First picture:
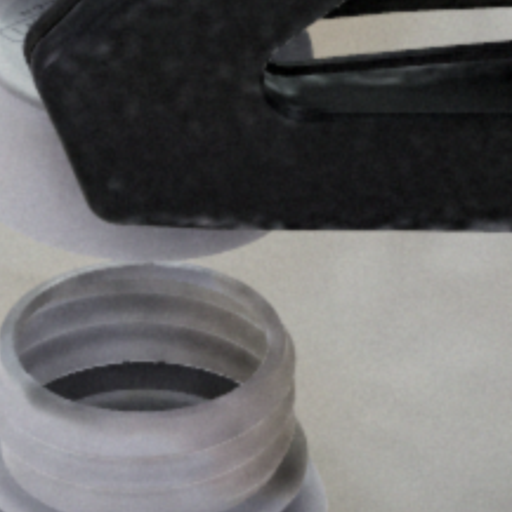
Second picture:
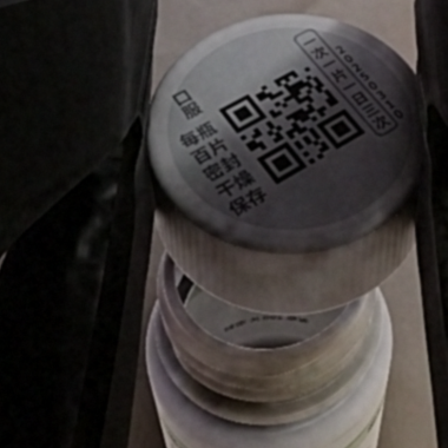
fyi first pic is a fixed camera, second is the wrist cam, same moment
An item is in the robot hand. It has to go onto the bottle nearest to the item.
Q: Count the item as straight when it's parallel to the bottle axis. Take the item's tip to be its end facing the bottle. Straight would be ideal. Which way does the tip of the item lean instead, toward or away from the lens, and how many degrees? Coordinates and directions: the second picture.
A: Away from the lens, 4°

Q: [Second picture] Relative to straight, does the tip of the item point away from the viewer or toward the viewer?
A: away

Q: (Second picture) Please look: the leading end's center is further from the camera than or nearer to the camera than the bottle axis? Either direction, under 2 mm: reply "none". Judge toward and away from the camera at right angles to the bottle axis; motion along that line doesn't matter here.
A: none

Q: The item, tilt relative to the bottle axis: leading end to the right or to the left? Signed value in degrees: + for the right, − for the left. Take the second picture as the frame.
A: 0

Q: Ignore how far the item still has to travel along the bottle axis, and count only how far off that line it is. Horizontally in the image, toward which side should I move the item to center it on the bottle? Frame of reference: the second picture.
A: The left.

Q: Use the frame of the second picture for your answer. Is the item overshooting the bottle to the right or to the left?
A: right
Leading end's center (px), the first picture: (132, 169)
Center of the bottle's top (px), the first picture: (142, 335)
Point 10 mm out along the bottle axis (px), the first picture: (141, 226)
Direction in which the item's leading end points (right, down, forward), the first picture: [-0.04, 0.82, 0.56]
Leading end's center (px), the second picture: (291, 187)
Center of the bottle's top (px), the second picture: (268, 263)
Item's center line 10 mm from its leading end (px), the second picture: (291, 129)
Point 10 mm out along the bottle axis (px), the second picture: (265, 210)
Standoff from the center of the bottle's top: 13.5 mm
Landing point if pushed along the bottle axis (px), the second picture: (291, 261)
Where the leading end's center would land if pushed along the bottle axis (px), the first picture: (134, 317)

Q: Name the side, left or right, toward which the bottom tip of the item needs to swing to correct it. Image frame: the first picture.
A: right

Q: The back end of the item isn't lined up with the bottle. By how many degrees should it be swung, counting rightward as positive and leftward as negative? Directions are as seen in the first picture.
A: -4°

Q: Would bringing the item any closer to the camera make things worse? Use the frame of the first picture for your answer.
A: No
